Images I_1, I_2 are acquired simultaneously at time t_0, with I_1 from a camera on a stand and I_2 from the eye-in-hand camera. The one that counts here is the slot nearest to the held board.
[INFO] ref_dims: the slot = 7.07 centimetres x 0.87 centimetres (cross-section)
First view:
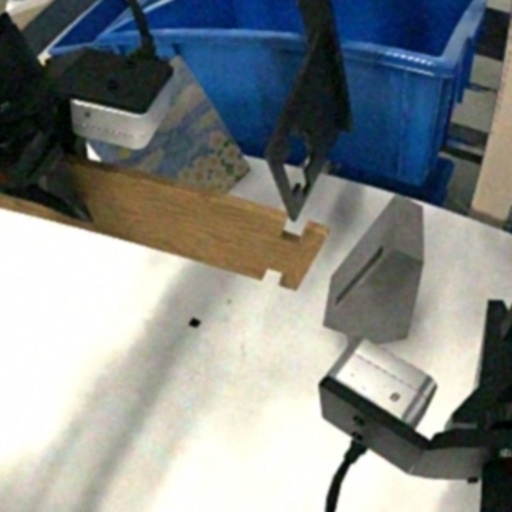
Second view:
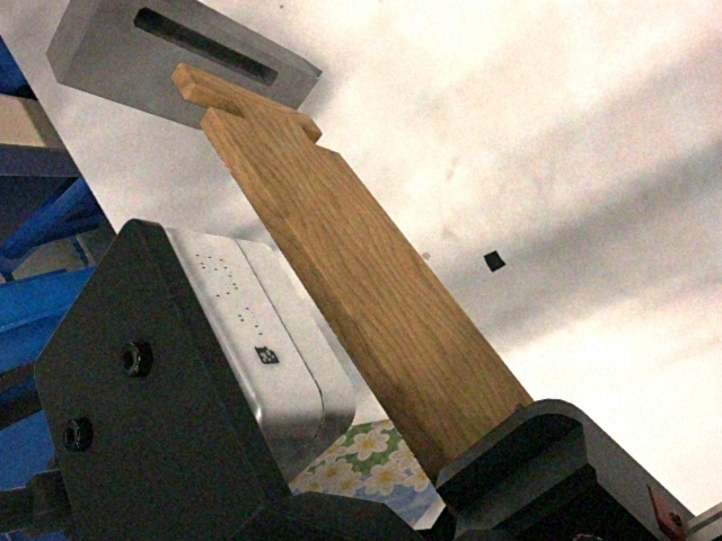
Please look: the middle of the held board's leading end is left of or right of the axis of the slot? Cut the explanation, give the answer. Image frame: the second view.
right

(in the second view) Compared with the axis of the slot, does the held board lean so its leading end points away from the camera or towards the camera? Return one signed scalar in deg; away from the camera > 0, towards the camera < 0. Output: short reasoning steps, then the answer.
If it were straight, the held board would be seen about 42° from end-on
It's seen about 45° from end-on
Its back end leans 45 - 42 = 3° away from the camera, so its leading end points towards the camera
=> -3

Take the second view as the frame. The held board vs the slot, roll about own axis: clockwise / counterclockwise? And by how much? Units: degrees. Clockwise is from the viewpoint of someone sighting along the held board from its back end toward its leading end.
1° clockwise

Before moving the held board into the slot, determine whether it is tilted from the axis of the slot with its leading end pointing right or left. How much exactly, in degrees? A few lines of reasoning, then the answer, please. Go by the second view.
Leading end at [247, 98]
50 mm back along its center line: [307, 181]
If it were straight, that would be at [301, 180]
The difference has a component of 4.7 px right
At about 2.76 px/mm, that's 4.7 / 2.76 = 1.7 mm
Its back end leans asin(1.7 / 50) = 2° that way, so its leading end points left
=> 2° left

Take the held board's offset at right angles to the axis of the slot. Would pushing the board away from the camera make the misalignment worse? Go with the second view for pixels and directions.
Yes

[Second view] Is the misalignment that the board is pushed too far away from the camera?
Yes

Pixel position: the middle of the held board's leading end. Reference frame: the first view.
[311, 261]

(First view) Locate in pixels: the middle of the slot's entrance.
[357, 277]

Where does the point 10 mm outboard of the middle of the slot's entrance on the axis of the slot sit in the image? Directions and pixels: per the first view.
[344, 272]

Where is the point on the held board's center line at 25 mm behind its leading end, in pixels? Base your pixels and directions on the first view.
[276, 250]

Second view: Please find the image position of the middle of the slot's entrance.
[213, 51]

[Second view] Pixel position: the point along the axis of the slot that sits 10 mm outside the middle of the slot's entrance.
[222, 64]

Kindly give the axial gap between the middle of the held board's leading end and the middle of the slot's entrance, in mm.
32.9

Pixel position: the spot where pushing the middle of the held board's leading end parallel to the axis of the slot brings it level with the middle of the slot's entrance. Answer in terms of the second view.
[217, 53]

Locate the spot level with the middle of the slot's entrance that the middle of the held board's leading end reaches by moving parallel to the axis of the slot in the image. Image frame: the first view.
[356, 279]

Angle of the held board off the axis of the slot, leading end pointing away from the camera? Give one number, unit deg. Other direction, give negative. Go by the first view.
-3
